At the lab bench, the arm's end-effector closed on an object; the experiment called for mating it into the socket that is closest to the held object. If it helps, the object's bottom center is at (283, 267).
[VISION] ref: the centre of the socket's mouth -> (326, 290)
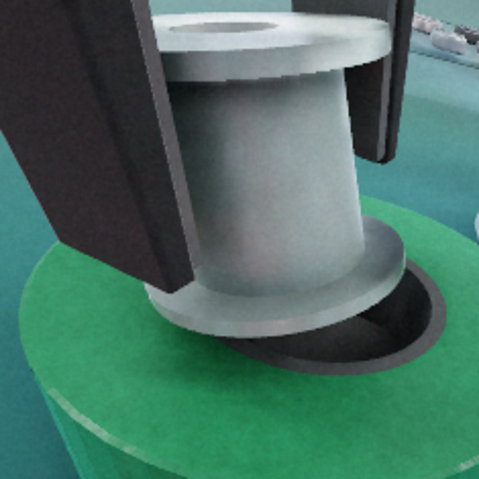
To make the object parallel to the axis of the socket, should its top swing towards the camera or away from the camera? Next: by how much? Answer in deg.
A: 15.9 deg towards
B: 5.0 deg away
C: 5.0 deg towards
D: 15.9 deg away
C
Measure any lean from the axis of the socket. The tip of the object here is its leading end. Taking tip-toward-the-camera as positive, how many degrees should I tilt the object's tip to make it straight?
-5.0 degrees
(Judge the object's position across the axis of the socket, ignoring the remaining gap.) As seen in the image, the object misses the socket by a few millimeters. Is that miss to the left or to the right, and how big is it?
To the left, 9.3 mm
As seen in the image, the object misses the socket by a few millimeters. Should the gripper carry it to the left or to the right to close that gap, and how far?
To the right, 9.3 mm
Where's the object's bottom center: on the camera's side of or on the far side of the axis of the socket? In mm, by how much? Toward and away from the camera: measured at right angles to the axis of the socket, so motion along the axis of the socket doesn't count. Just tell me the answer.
9.2 mm to the camera's side
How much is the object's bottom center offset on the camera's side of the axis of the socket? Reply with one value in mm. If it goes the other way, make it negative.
9.2
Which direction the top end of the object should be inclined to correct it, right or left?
It should be inclined to the right.
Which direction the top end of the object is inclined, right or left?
It is inclined to the left.
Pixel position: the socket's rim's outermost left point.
(207, 277)
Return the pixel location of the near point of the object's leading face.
(271, 336)
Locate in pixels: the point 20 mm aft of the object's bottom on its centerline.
(258, 164)
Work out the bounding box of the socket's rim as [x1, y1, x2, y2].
[207, 234, 431, 362]
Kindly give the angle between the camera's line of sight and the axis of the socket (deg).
56.0
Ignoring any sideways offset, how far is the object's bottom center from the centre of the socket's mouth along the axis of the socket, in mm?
10.6 mm
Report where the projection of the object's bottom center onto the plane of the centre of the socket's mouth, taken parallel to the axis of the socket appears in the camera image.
(282, 309)
